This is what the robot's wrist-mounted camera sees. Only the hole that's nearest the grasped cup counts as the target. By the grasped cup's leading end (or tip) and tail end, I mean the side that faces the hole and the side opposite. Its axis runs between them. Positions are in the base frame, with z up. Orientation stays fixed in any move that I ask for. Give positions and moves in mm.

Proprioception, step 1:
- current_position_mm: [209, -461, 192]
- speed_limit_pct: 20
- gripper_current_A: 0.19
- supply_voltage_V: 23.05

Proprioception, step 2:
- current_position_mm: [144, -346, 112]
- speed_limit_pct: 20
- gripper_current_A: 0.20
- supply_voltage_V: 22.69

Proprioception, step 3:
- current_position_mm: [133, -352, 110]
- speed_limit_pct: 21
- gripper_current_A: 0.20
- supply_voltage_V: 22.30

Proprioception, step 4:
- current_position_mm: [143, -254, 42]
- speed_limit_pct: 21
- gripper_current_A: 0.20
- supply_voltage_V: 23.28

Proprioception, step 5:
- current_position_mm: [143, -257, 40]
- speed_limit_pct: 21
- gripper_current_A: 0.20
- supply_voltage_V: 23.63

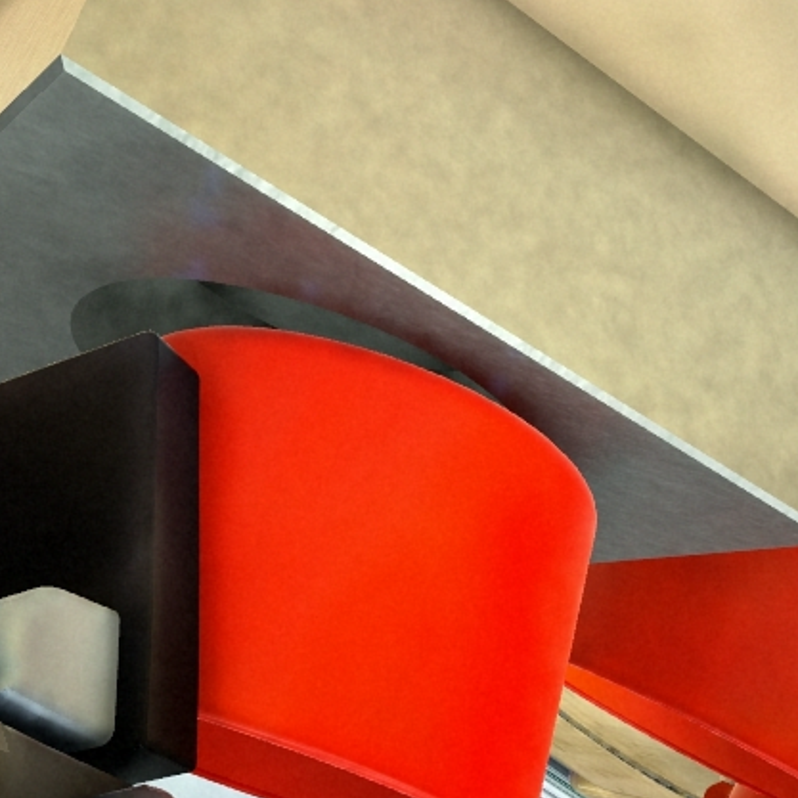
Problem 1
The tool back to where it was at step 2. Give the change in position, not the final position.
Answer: [1, -89, 72]
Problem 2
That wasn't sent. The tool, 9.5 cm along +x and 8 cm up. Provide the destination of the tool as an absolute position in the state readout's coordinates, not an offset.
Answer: [238, -257, 120]
